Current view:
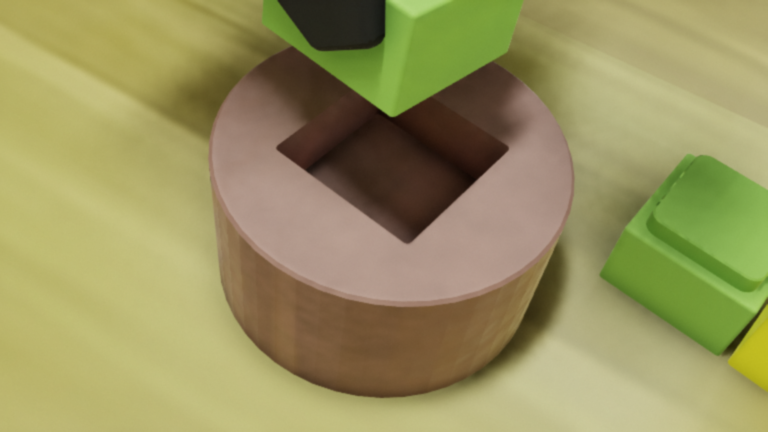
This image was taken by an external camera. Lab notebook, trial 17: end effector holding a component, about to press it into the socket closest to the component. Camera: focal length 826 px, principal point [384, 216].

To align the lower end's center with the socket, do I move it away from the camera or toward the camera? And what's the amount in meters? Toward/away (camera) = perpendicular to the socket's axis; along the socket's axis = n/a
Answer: toward, 0.003 m
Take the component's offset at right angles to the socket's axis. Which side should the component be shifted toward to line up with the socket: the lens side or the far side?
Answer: the lens side
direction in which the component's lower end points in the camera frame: [-0.16, 0.68, 0.71]
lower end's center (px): [386, 38]
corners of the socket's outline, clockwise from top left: [274, 147], [384, 66], [511, 148], [407, 245]
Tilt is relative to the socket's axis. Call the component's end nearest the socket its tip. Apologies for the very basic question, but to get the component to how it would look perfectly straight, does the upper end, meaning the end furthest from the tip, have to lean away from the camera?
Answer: No
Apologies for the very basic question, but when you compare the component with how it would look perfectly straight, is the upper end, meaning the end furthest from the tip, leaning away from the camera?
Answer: Yes
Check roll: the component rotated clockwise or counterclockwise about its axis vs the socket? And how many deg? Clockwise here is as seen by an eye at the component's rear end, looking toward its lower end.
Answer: clockwise, 4°
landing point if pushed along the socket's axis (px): [374, 133]
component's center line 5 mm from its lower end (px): [391, 14]
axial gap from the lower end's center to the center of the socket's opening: 0.025 m
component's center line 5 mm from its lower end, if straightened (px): [389, 15]
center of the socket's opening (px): [394, 148]
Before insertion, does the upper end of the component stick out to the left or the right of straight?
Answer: right
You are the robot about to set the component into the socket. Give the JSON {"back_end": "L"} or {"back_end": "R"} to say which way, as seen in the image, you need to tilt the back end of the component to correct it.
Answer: {"back_end": "L"}
